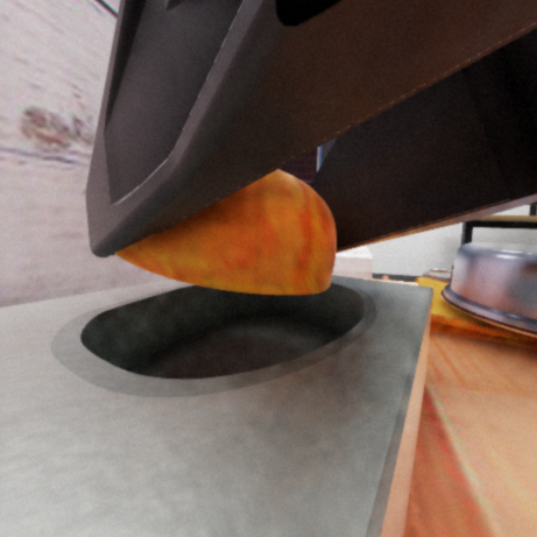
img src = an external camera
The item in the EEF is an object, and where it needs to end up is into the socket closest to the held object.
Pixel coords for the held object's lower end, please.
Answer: (240, 262)
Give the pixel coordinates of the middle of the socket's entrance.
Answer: (255, 301)
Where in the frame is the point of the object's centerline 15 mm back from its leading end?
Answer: (256, 207)
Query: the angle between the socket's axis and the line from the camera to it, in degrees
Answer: 74
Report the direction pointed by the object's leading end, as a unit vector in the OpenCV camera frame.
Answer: [-0.30, 0.95, 0.09]
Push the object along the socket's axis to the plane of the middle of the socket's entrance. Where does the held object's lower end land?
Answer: (239, 293)
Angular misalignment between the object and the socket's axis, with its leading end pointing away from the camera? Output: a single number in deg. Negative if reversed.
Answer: 3
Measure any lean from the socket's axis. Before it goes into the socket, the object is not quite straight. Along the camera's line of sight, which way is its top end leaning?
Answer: Toward the camera
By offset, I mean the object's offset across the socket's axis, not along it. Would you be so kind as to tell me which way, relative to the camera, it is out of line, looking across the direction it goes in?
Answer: Away from the camera
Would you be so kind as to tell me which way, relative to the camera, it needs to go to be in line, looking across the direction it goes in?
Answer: Toward the camera
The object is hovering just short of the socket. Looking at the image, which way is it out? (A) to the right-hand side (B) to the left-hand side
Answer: B
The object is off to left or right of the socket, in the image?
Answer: Left
